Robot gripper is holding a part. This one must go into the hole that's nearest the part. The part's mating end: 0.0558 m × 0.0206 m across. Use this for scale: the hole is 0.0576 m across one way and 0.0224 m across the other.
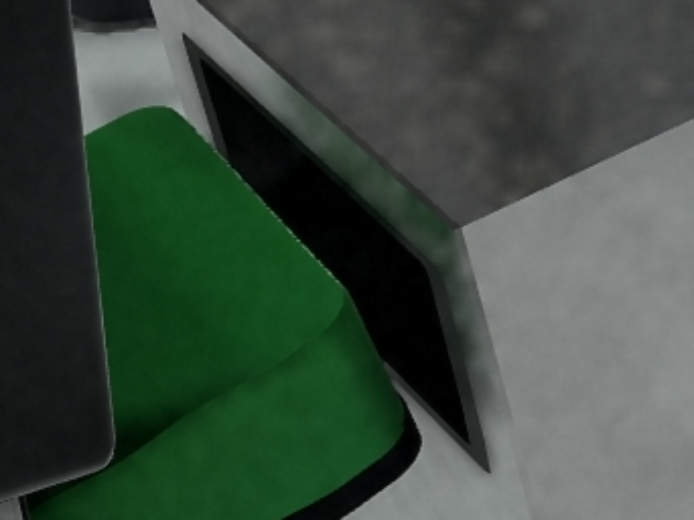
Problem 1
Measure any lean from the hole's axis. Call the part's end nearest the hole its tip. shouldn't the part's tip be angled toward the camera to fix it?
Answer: no
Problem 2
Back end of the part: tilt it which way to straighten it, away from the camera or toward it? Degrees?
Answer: Toward the camera, 6°
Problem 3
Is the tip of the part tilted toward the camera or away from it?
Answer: toward
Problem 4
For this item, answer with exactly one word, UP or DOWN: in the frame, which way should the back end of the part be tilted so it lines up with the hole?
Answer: UP
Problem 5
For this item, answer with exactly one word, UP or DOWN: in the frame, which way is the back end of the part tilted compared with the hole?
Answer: DOWN
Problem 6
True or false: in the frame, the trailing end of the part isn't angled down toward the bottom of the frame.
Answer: False
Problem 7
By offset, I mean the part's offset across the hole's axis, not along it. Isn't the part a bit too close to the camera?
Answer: Yes
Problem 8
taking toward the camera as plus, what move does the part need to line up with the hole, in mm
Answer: -5.2 mm
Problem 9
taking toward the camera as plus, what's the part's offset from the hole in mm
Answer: +5.2 mm
